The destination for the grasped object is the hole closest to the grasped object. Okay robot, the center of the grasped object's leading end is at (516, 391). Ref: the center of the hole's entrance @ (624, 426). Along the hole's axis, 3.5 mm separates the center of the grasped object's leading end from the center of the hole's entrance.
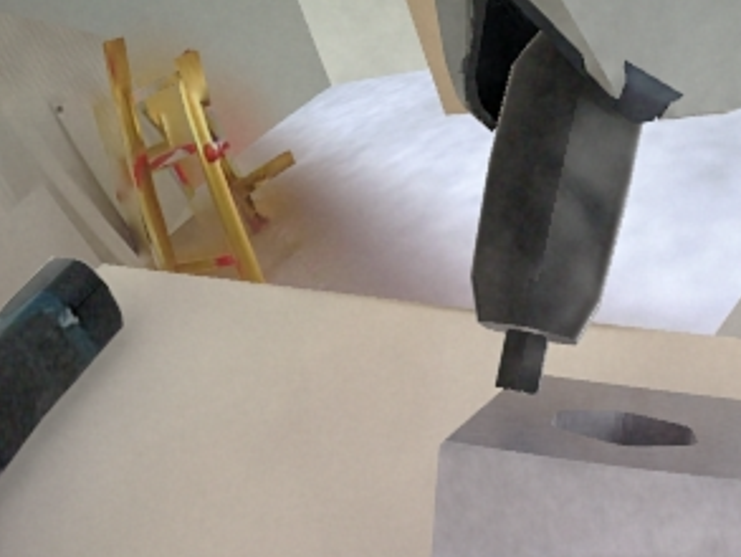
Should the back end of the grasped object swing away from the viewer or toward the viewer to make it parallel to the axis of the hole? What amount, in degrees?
Toward, 12 degrees
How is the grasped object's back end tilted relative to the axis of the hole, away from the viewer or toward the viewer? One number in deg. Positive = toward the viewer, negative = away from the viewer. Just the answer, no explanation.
-12
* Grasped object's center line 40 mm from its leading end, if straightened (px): (560, 62)
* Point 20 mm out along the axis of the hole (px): (645, 268)
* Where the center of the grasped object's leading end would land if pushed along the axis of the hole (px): (513, 419)
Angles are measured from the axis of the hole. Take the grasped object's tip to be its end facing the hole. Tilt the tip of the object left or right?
Right
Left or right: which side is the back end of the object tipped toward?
Right
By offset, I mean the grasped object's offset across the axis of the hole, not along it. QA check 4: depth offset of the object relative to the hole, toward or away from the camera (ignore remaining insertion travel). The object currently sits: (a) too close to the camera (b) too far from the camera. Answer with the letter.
a
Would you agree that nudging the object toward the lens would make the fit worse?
Yes
